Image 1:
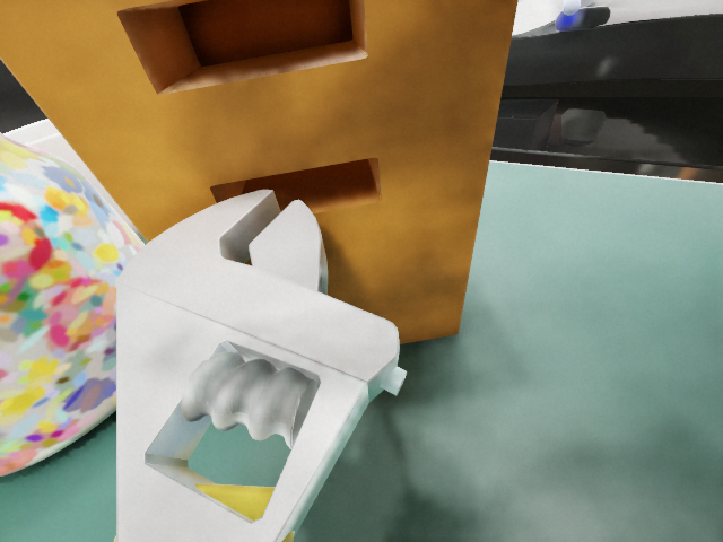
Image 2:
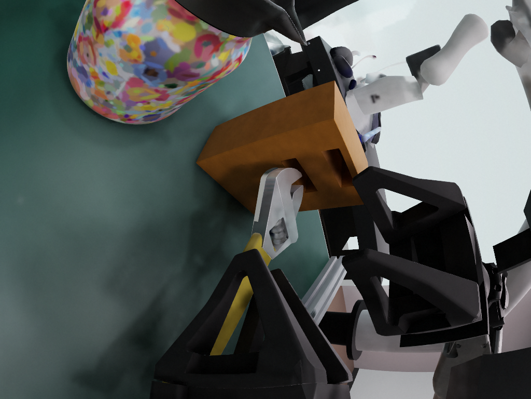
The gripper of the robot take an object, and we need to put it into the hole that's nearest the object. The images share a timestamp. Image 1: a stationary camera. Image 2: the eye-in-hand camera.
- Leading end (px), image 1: [267, 204]
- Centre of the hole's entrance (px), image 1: [299, 194]
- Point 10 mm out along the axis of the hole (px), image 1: [297, 216]
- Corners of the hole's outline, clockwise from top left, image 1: [206, 186], [378, 156], [382, 201], [229, 228]
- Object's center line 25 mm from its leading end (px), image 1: [239, 289]
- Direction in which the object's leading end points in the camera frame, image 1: [0.03, -0.80, 0.60]
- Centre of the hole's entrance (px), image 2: [300, 176]
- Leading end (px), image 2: [295, 172]
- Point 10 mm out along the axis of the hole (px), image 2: [298, 187]
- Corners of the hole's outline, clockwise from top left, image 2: [280, 160], [295, 157], [318, 191], [304, 193]
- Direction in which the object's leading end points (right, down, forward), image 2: [0.44, -0.74, 0.51]
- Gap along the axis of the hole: 2.3 mm
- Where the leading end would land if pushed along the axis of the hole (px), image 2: [296, 170]
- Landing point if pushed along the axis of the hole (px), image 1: [268, 199]

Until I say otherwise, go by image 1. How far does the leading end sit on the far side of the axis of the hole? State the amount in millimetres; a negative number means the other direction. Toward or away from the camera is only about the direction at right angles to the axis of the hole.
3.2

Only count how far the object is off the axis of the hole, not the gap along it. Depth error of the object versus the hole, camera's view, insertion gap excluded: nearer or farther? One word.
farther

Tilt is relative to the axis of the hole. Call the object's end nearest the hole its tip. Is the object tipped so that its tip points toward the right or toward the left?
Its tip points toward the right.

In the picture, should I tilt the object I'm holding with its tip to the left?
Yes

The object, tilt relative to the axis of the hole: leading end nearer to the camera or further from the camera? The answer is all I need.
Nearer

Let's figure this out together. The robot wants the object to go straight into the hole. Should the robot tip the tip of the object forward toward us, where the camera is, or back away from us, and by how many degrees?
Back away from us, 12.3 degrees.

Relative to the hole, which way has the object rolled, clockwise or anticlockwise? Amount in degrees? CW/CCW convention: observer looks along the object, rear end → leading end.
4.1° clockwise

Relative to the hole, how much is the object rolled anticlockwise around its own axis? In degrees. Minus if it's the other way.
-4.1

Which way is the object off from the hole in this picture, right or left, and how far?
Left, 7.3 mm

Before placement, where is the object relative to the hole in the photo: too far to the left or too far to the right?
It's too far to the left.

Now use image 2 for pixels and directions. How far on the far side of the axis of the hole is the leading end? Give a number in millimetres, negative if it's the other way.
-6.7
